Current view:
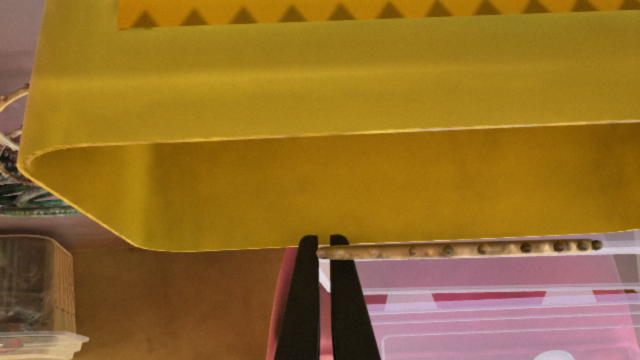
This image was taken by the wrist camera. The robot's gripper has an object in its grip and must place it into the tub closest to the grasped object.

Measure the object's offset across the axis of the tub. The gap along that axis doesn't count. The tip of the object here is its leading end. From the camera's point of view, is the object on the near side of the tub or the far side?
The far side.

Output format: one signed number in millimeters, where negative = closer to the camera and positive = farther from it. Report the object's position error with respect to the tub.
14

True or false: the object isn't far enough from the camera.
False

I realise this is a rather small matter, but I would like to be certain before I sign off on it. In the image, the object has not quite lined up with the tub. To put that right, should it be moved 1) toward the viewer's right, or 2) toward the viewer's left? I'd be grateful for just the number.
2

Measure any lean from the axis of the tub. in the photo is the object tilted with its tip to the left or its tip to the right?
right

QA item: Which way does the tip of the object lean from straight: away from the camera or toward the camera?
The tip leans 10° toward the camera.

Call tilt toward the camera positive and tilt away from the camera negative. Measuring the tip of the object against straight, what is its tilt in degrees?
+10°

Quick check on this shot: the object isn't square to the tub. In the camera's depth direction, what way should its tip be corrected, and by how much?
Away from the camera, 10°
